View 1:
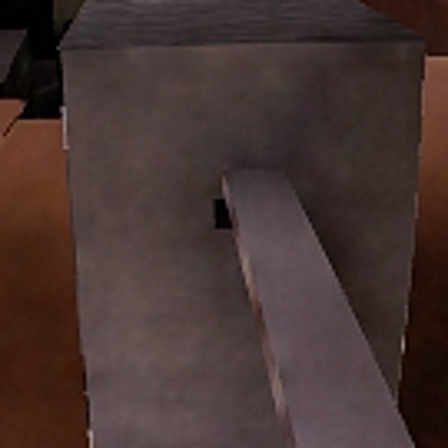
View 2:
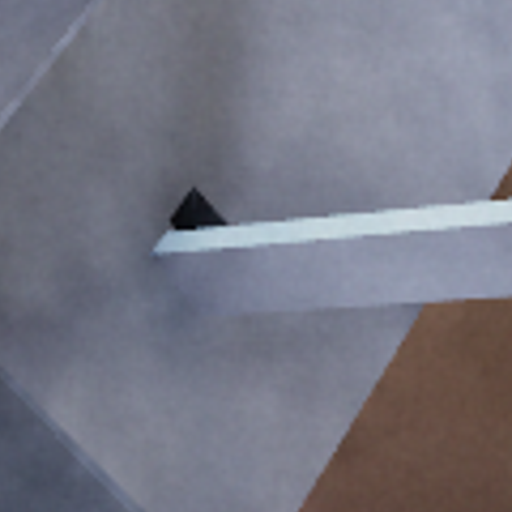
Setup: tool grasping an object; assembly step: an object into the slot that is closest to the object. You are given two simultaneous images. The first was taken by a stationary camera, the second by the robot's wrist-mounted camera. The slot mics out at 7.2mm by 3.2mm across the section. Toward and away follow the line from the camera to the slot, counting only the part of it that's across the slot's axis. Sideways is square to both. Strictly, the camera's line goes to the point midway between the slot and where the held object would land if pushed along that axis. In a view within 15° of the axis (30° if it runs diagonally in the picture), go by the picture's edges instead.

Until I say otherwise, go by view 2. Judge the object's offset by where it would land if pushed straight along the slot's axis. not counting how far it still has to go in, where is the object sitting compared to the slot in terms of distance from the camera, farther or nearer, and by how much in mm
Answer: nearer, 3 mm

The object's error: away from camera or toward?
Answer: Toward the camera.

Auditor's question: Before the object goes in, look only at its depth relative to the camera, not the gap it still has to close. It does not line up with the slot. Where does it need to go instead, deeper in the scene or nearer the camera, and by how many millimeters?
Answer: Deeper in the scene, 3 mm

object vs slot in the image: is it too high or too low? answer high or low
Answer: low
